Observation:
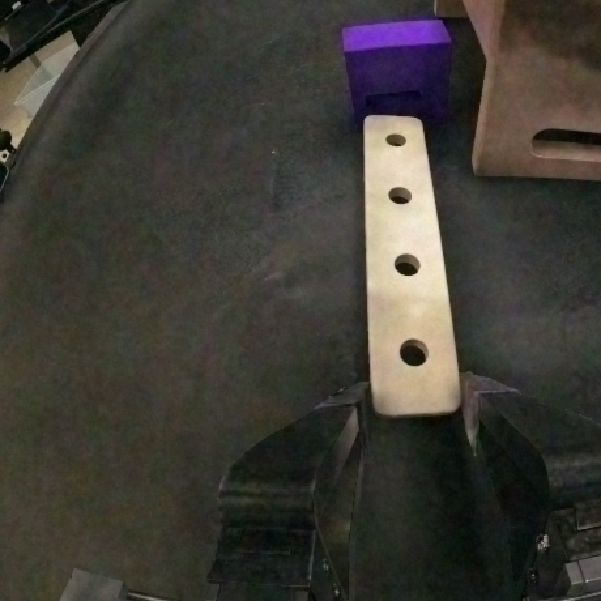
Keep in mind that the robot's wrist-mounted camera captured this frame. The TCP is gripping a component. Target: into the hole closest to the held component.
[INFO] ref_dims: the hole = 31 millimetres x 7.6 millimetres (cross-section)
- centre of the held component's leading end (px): (392, 119)
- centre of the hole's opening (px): (393, 97)
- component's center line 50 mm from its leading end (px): (397, 185)
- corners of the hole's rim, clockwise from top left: (364, 96), (422, 90), (422, 100), (365, 106)
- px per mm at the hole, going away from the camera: 1.4
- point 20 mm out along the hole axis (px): (398, 120)
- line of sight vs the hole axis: 37.3°
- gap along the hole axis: 15 mm
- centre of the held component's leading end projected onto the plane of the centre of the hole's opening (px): (388, 102)
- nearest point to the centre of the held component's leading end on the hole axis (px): (397, 114)
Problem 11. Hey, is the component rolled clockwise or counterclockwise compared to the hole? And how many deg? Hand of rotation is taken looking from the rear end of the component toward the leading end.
clockwise, 8.5°
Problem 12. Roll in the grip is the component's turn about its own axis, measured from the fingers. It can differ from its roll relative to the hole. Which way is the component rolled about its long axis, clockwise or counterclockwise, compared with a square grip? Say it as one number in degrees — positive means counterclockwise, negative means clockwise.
-8.2
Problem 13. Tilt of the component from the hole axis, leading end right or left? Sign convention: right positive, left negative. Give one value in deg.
3.3
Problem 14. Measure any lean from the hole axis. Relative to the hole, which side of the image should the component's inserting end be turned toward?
Left
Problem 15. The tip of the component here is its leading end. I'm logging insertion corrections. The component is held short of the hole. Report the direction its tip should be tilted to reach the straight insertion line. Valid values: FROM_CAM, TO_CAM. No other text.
TO_CAM
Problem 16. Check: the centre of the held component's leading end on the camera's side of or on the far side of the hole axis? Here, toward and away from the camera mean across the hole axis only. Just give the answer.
far side
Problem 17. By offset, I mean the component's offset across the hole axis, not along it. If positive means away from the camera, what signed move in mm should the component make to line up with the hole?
-3 mm
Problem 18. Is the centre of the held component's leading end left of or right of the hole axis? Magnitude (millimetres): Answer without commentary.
left, 3 mm
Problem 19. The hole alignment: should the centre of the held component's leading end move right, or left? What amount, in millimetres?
right, 3 mm
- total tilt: 4.7°
